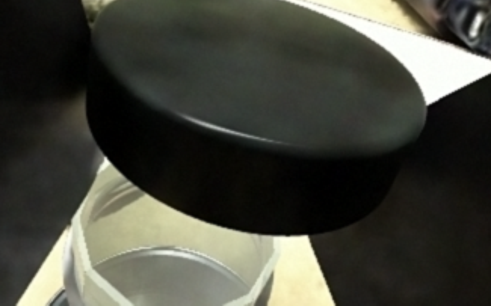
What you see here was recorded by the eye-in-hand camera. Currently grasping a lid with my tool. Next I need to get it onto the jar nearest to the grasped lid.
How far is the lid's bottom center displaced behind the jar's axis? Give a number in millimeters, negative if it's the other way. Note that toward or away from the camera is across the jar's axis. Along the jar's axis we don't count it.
-0.4
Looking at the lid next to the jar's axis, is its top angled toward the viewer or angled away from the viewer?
away
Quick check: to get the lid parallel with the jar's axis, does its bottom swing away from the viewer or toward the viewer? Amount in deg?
away, 7°
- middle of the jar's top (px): [181, 211]
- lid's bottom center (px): [241, 110]
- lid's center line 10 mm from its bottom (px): [256, 58]
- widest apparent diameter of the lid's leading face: 316 px
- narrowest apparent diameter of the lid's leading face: 180 px
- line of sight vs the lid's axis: 57°
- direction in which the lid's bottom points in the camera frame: [-0.20, 0.86, 0.47]
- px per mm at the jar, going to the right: 4.7
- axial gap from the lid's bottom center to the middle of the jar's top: 31.7 mm
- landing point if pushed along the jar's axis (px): [208, 220]
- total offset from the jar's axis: 6.0 mm
